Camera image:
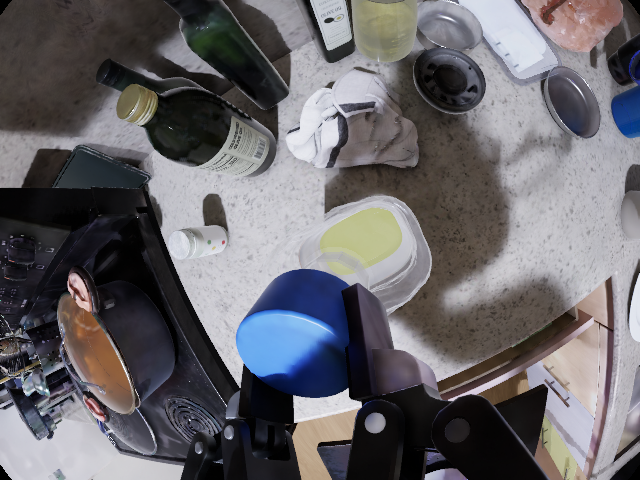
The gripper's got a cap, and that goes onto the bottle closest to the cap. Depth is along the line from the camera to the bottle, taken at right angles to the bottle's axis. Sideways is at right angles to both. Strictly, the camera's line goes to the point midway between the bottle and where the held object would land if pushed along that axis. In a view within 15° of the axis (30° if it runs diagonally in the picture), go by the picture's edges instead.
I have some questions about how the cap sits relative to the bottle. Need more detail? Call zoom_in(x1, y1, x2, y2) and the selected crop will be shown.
zoom_in(230, 210, 410, 390)
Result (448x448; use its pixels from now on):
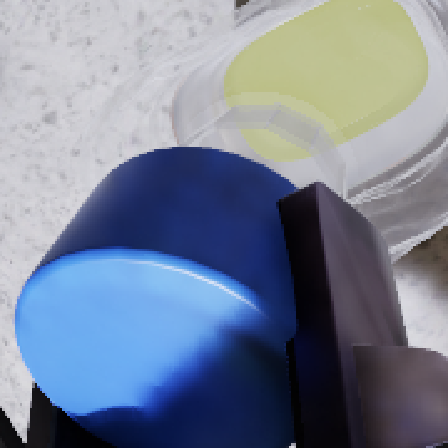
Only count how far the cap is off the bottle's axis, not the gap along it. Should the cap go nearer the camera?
Yes
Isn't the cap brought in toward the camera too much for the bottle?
No
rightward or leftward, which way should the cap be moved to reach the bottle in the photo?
rightward
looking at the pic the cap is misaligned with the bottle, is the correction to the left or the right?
to the right
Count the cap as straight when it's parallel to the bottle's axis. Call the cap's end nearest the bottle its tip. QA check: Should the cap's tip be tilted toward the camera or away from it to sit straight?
The tip should be tilted 16° away from the camera.
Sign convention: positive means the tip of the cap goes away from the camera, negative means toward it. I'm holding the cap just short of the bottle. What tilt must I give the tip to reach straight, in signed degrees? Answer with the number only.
16
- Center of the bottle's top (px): (245, 218)
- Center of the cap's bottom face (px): (208, 258)
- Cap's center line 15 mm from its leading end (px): (182, 322)
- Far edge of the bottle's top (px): (199, 294)
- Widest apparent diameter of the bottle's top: 199 px
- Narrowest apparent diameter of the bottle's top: 183 px
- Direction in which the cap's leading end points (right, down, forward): [0.22, -0.38, 0.90]
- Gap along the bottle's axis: 17.2 mm
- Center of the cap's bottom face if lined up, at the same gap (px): (227, 251)
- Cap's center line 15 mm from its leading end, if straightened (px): (184, 297)
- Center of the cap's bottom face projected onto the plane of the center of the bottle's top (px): (229, 225)
